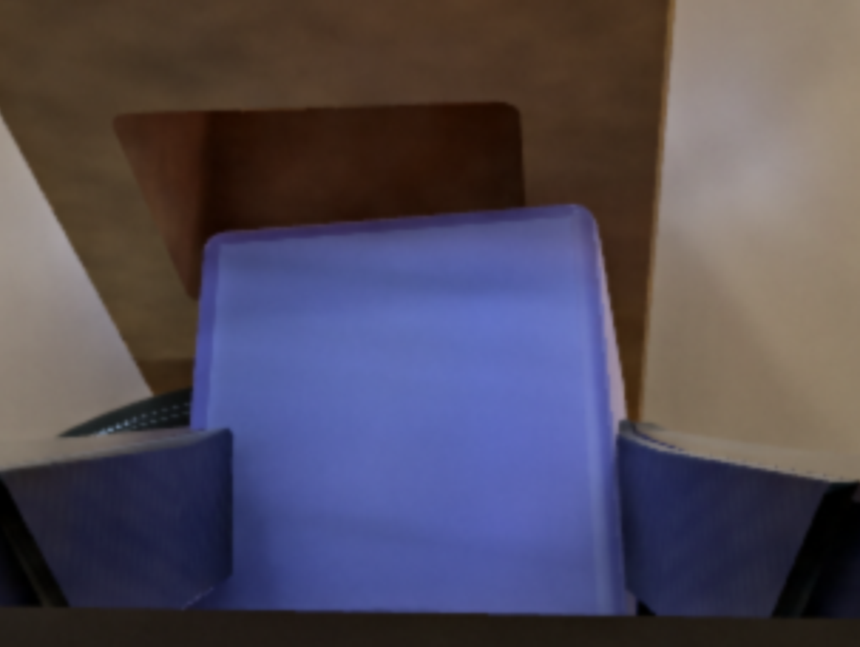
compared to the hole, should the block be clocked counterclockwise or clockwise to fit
clockwise
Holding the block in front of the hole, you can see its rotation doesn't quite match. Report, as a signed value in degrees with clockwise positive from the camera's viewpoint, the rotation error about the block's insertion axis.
-5.0 degrees
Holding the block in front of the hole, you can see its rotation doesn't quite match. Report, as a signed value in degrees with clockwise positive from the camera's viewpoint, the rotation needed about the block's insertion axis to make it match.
+5.0 degrees
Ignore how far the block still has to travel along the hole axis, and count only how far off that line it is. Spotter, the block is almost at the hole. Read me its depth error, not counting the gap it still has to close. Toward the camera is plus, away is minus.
-3.3 mm
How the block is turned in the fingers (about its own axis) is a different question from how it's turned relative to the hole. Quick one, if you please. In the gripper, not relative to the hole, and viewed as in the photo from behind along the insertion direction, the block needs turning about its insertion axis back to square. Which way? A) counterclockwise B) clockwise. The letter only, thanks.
B
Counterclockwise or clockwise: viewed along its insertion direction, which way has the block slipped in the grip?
It has slipped counterclockwise in the grip.
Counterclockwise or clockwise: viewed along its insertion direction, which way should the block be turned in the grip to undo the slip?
It should be turned clockwise in the grip.
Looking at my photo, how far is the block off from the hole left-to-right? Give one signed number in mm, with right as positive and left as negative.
+6.9 mm
